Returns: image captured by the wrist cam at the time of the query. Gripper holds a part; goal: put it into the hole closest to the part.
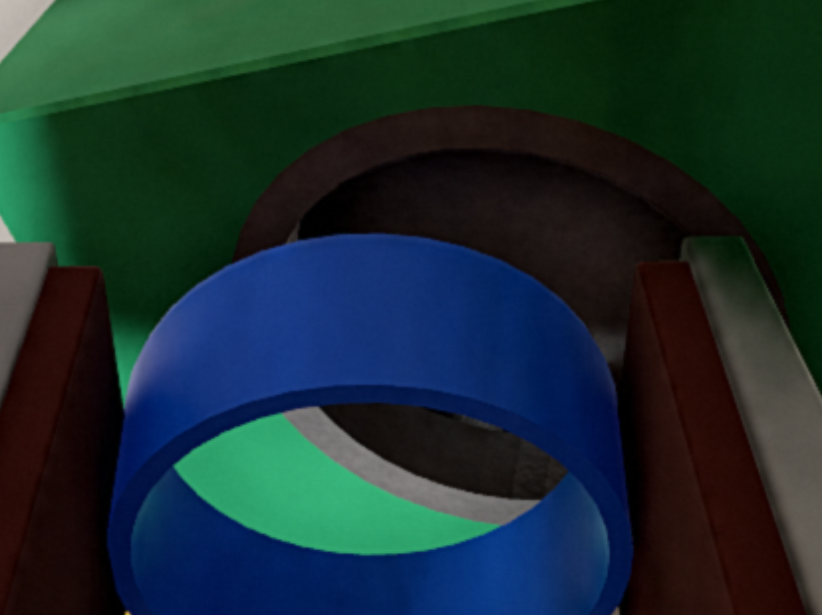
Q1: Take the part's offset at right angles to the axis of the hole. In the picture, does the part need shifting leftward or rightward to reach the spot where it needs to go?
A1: It needs shifting rightward.
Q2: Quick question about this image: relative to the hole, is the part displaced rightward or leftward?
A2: It's displaced leftward.
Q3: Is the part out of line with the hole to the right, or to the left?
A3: left
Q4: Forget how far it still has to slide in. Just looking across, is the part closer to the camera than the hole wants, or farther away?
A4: closer
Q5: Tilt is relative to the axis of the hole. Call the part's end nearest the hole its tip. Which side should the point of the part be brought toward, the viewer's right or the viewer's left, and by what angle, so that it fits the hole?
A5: The viewer's right, 12°
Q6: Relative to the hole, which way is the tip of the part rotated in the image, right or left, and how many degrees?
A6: Left, 12 degrees
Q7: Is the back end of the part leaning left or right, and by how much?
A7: Right, 12°
